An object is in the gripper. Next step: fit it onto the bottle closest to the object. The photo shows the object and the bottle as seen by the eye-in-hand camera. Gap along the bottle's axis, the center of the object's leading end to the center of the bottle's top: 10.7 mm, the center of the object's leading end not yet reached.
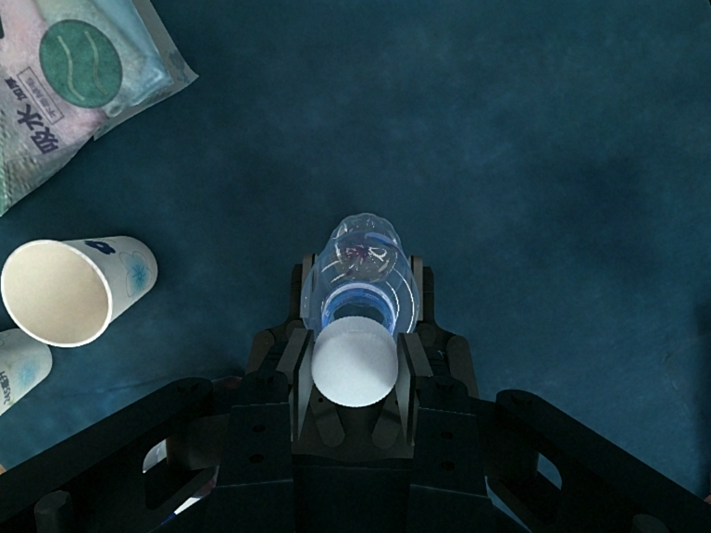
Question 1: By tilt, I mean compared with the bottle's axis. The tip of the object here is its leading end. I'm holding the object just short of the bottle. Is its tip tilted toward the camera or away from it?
Toward the camera.

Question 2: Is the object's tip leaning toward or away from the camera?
It's leaning toward the camera.

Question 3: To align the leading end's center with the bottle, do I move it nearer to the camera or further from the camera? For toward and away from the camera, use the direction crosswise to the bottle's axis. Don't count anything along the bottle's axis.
Nearer

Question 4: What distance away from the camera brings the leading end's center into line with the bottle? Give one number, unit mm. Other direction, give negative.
-5.0

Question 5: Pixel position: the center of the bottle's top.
[357, 330]

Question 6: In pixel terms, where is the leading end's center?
[355, 353]

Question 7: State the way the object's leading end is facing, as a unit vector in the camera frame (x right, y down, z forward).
[0.02, -0.31, 0.95]

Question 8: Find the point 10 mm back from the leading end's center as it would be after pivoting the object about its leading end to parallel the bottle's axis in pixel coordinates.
[354, 366]

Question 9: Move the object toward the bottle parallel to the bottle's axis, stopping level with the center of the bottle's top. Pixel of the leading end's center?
[356, 342]
